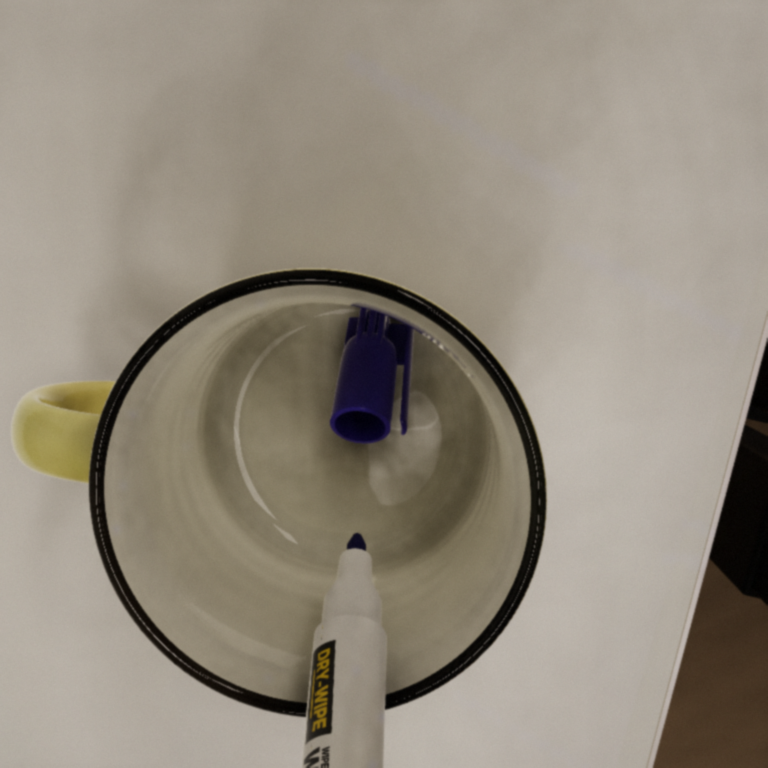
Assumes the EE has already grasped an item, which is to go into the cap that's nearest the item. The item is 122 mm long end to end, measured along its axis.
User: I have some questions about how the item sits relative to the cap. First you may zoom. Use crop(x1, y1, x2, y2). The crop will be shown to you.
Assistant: crop(200, 300, 560, 660)
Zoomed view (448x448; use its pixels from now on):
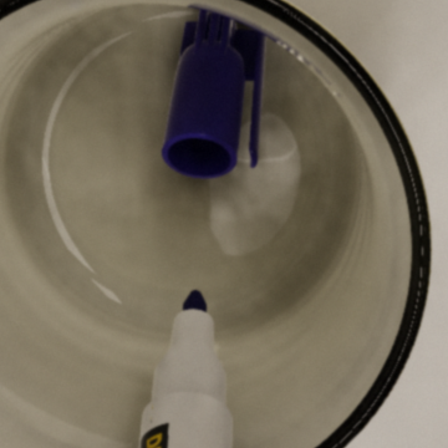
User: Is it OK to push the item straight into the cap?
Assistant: No. Swing the item's rear end 3° left and 14° farther from the camera, pivoting on its leading end. Move the item 2.9 mm left and 3.4 mm farther from the camera. Then push it straight in.
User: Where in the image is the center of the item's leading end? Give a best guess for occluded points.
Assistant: [195, 291]
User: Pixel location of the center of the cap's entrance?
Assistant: [199, 157]
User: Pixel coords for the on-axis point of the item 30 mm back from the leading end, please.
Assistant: [186, 427]
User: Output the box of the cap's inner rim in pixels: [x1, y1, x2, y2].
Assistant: [167, 138, 230, 175]
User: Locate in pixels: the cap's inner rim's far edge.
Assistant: [196, 175]
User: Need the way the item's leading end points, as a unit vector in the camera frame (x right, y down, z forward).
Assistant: [0.02, -0.61, 0.79]
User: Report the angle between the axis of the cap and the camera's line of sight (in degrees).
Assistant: 54°
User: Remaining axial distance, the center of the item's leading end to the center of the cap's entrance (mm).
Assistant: 32.9 mm
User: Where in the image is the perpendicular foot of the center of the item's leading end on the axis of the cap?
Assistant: [179, 298]
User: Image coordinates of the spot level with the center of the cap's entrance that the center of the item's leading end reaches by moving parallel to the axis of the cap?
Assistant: [214, 149]
